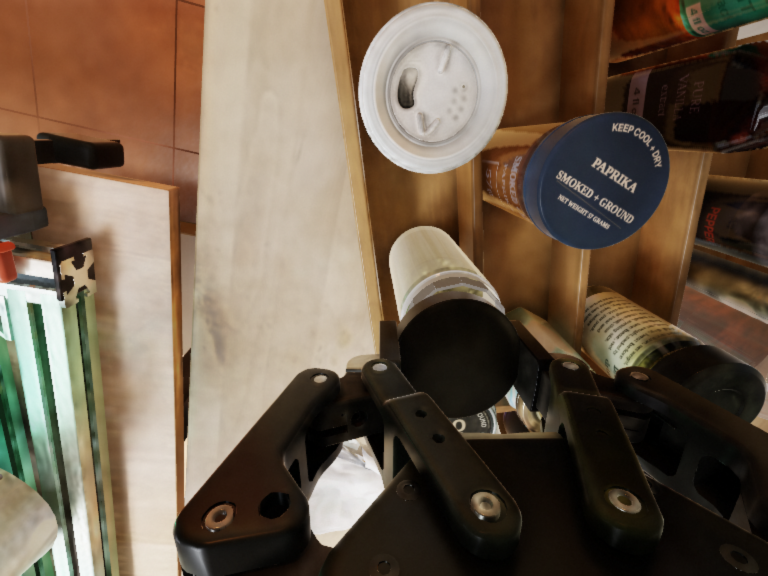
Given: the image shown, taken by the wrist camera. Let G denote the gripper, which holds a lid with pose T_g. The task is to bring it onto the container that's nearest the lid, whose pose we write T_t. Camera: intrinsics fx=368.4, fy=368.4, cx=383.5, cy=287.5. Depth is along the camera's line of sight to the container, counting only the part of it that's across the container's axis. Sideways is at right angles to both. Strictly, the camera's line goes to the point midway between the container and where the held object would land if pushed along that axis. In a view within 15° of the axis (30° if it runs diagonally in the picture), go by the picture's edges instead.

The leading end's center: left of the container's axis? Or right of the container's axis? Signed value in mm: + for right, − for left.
-5.3
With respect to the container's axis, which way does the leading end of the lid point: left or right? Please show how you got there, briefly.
Leading end at (451, 349)
10 mm back along its center line: (456, 358)
If it were straight, that would be at (456, 362)
The difference has a component of 1.5 px right
At about 2.53 px/mm, that's 1.5 / 2.53 = 0.6 mm
Its back end leans asin(0.6 / 10) = 3° that way, so its leading end points left
So: Left
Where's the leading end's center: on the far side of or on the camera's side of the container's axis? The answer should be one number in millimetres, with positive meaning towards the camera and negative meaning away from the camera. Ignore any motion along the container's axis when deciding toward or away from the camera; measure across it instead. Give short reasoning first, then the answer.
Leading end at (451, 349), container at (456, 330)
Gap along the axis ≈ 7.5 mm
Pushed straight on, it lands at (447, 340)
Its miss has a component of 5.8 px away from the camera
Scale that way ≈ 1.96 px/mm
Offset = 5.8 / 1.96 = 3.0 mm
So: -3.0
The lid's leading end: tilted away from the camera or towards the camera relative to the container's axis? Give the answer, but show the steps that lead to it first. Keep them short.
Leading end at (451, 349)
10 mm back along its center line: (456, 358)
If it were straight, that would be at (456, 362)
The difference has a component of 3.1 px towards the camera
At about 2.11 px/mm, that's 3.1 / 2.11 = 1.5 mm
Its back end leans asin(1.5 / 10) = 9° that way, so its leading end points away from the camera
So: Away
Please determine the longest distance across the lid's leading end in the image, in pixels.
120 px
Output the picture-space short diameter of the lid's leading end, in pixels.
110 px
